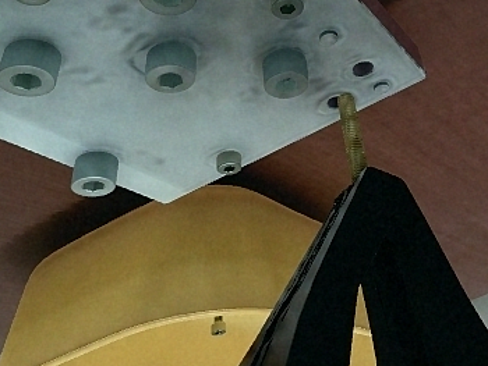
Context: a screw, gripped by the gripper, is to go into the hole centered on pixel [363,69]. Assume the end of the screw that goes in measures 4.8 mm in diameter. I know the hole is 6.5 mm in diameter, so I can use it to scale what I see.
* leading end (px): (344,95)
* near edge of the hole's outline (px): (362,62)
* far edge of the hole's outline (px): (364,75)
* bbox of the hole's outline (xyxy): [352, 62, 373, 75]
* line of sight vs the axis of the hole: 52.8 degrees
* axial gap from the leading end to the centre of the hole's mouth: 10 mm
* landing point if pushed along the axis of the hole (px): (339,68)

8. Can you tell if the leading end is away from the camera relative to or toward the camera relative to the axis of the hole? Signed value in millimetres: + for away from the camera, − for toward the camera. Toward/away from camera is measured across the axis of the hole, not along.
-3

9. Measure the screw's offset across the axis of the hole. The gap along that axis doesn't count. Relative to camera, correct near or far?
Far

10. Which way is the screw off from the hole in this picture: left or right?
left

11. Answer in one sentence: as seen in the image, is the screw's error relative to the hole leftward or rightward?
Its error is leftward.

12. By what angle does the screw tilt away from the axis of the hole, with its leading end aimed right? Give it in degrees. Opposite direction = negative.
-0.1
